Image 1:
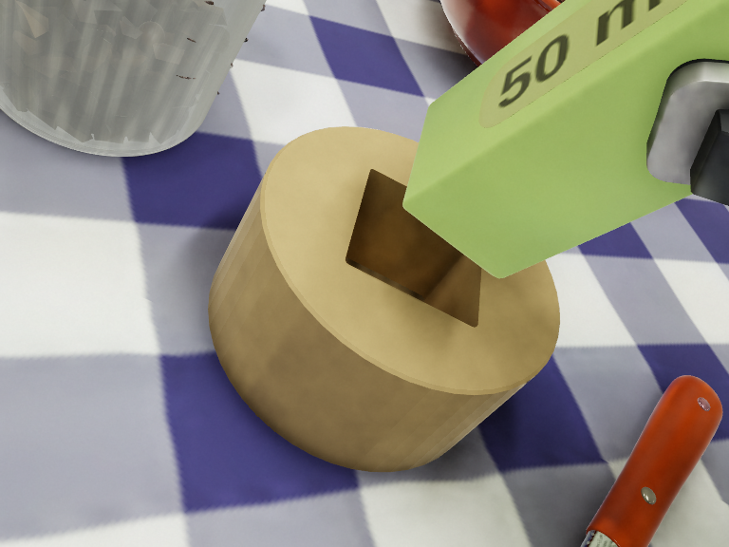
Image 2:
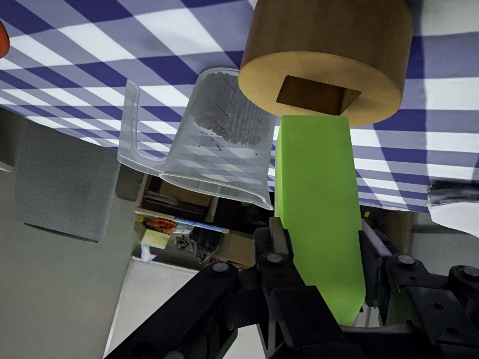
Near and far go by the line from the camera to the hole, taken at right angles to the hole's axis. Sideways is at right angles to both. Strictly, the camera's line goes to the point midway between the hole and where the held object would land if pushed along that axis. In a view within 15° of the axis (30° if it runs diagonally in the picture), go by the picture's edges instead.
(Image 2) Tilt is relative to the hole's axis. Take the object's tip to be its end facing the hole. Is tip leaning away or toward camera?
away
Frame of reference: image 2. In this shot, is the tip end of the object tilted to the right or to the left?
It's tilted to the left.
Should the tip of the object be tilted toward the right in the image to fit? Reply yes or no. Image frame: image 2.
yes
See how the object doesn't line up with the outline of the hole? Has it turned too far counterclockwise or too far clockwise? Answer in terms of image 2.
counterclockwise
